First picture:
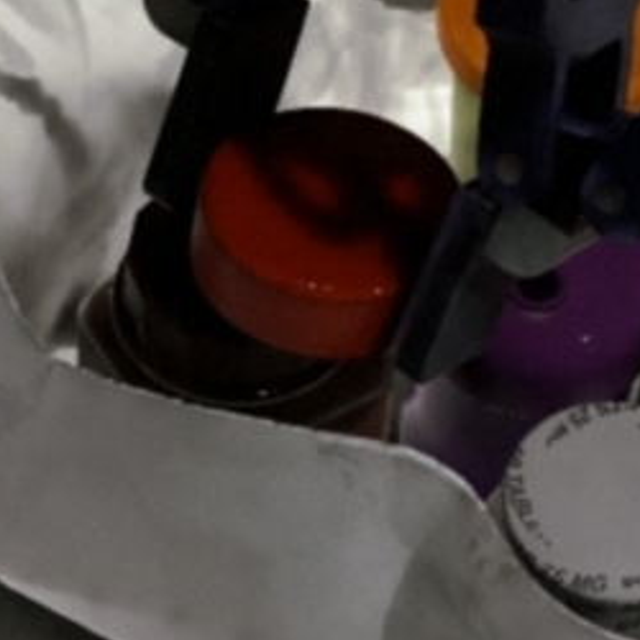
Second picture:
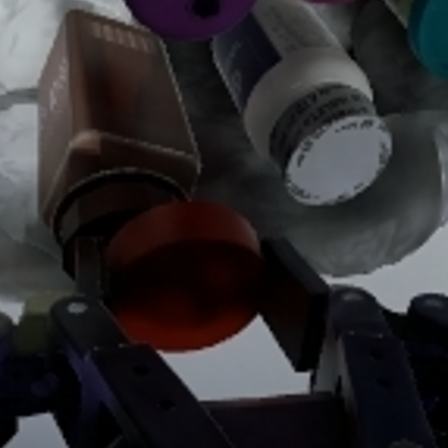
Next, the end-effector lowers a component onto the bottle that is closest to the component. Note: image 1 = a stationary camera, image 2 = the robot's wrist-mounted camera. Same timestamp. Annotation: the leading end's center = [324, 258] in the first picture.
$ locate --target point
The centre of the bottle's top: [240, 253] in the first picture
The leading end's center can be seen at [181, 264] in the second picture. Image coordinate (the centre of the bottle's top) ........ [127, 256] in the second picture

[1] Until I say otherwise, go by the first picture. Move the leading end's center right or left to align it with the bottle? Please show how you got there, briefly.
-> Leading end at [324, 258], bottle at [240, 253]
Gap along the axis ≈ 7.1 mm
Pushed straight on, it lands at [322, 284]
Its miss has a component of 84.1 px right
Scale that way ≈ 6.08 px/mm
Offset = 84.1 / 6.08 = 13.8 mm
Answer: left

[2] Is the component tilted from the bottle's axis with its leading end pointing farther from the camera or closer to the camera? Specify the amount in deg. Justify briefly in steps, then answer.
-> If it were straight, the component would be seen about 36° from end-on
It's seen about 45° from end-on
Its back end leans 45 - 36 = 9° farther from the camera, so its leading end points closer to the camera
Answer: closer, 9°

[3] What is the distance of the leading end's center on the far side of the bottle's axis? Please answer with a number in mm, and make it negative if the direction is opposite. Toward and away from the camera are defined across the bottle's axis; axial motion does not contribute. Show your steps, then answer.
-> The first picture: leading end at [324, 258], bottle at [240, 253]
The second picture: leading end at [181, 264], bottle at [127, 256]
Let g be the gap along the axis, d the offset away from the first picture's camera, and s the offset to the right in the first picture
s ≈ 13.8 mm
In the first picture it looks -0.1 mm out along the axis: 0.59 g + 0.81 d - 0.02 s = -0.1
In the second picture it looks 4.3 mm out along the axis: 0.77 g - 0.56 d - 0.29 s = 4.3
Solving: g = 7.2 mm, d = -5.0 mm
Answer: -5.0
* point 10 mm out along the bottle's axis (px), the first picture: [242, 216]
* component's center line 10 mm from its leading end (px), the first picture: [332, 215]
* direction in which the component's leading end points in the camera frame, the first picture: [-0.14, 0.74, 0.66]
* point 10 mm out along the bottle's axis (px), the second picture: [131, 284]
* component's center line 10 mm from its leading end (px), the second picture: [187, 289]
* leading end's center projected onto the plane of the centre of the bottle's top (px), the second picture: [177, 244]

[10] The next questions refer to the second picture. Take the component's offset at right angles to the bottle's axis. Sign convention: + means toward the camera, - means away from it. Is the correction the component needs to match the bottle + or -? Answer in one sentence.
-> The correction is -.

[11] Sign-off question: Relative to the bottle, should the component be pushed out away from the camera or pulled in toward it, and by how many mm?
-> Out away from the camera, 1.0 mm
